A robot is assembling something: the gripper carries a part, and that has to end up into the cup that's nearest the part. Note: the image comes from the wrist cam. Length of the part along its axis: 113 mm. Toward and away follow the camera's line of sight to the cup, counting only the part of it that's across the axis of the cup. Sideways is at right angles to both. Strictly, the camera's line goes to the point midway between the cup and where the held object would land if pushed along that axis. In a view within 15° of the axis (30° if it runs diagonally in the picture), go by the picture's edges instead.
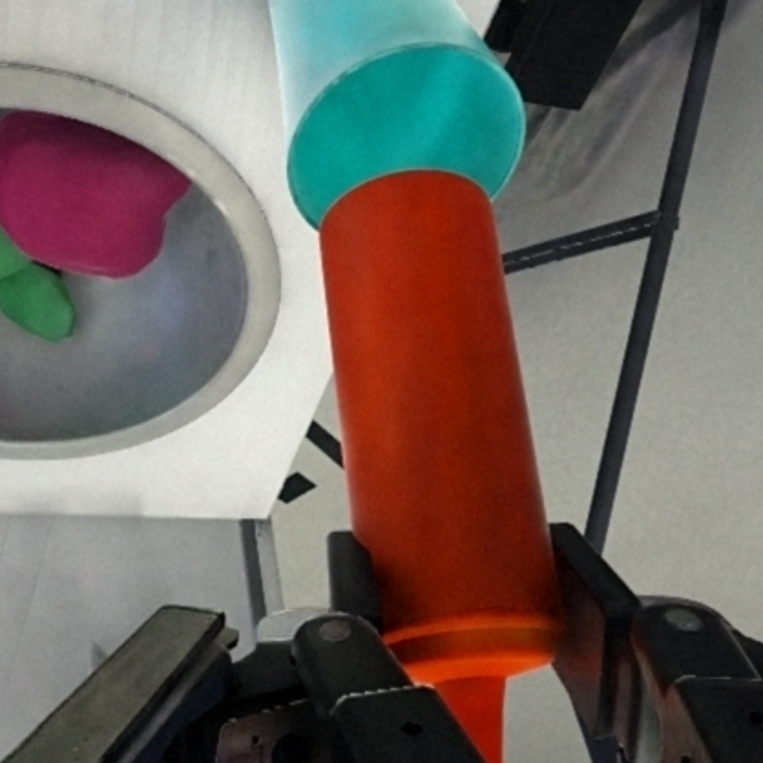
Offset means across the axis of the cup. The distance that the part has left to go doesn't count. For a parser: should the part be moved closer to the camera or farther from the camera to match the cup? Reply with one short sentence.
It should be moved closer to the camera.
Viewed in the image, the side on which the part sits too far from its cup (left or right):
Left
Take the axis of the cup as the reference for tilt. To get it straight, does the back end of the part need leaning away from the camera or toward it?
Toward the camera
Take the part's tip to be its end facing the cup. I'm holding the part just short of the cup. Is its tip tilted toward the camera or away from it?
Toward the camera.
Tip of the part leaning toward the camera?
Yes
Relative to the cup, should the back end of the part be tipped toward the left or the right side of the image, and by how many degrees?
Toward the right side, 8 degrees
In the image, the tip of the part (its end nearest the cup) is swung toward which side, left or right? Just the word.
right
